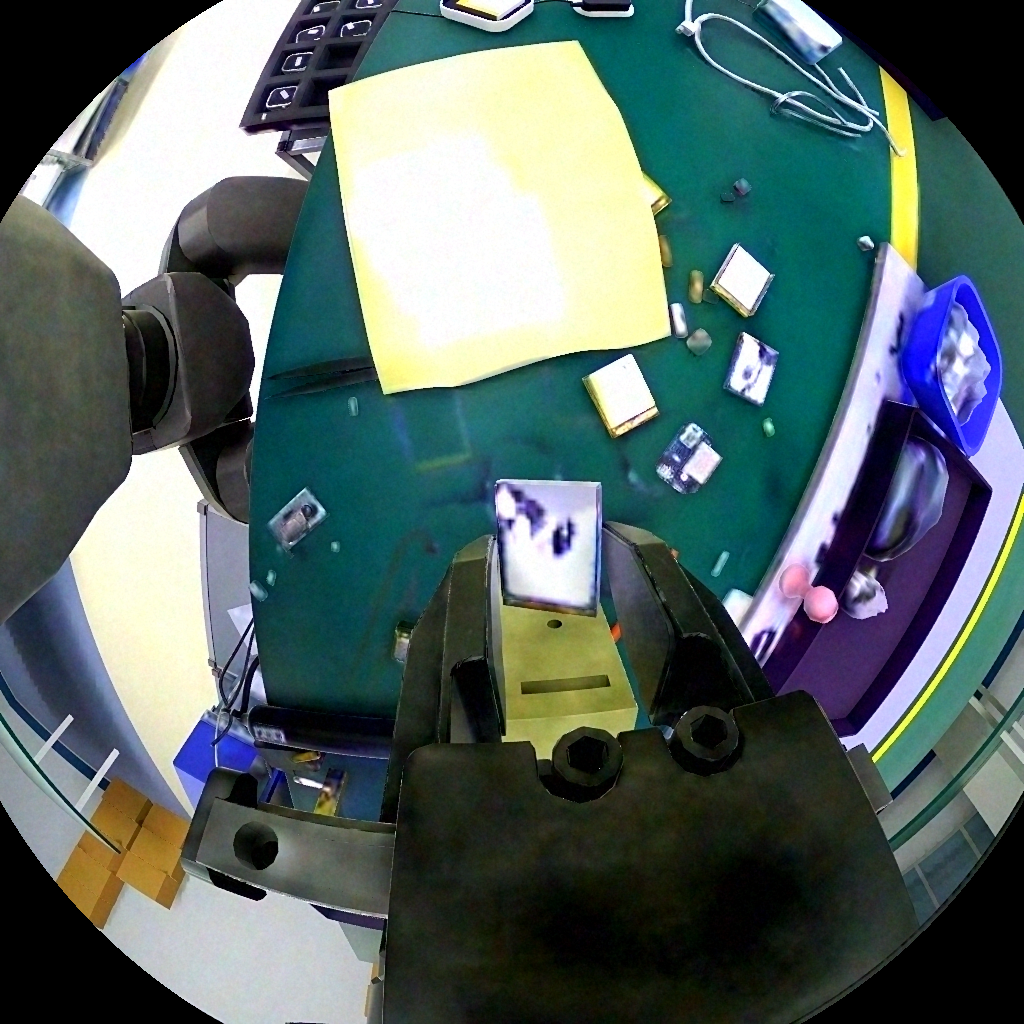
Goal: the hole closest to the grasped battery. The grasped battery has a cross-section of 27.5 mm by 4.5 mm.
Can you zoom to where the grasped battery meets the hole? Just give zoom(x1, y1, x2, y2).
zoom(390, 400, 720, 730)
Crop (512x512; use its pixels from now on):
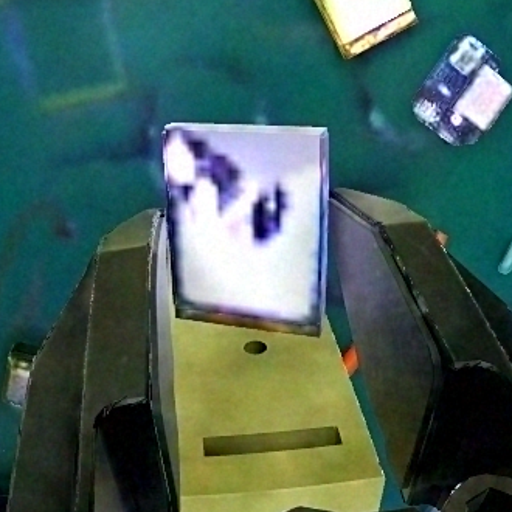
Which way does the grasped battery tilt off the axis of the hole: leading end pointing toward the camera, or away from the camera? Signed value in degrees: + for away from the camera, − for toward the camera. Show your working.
Leading end at (247, 323)
30 mm back along its center line: (244, 163)
If it were straight, that would be at (244, 168)
The difference has a component of 6.8 px away from the camera
At about 2.13 px/mm, that's 6.8 / 2.13 = 3.2 mm
Its back end leans asin(3.2 / 30) = 6° that way, so its leading end points toward the camera
Answer: -6
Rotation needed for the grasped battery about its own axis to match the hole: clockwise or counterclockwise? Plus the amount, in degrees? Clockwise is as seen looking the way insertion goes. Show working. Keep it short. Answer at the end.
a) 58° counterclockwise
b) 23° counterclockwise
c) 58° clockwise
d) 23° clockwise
Across its leading end, its midline runs from (178, 314) to (321, 333)
Matched to the hole, that would run from (172, 327) to (321, 318)
So it's rolled about 23° clockwise
Answer: b
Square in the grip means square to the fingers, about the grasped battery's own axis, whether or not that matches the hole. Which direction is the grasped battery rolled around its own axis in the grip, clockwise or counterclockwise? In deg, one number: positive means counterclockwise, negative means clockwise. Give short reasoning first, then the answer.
Across its leading end, its midline runs from (178, 314) to (321, 333)
Square in the fingers, that would run from (172, 328) to (321, 318)
So it's rolled about 24° clockwise
Answer: -24
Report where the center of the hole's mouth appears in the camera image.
(272, 441)
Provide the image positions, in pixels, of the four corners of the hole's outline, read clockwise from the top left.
(202, 437), (337, 425), (342, 444), (203, 457)
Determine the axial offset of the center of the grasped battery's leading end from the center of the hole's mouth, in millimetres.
31.2
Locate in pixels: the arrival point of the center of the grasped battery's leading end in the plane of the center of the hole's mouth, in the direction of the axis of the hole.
(248, 443)
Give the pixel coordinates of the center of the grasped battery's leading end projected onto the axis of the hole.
(274, 321)
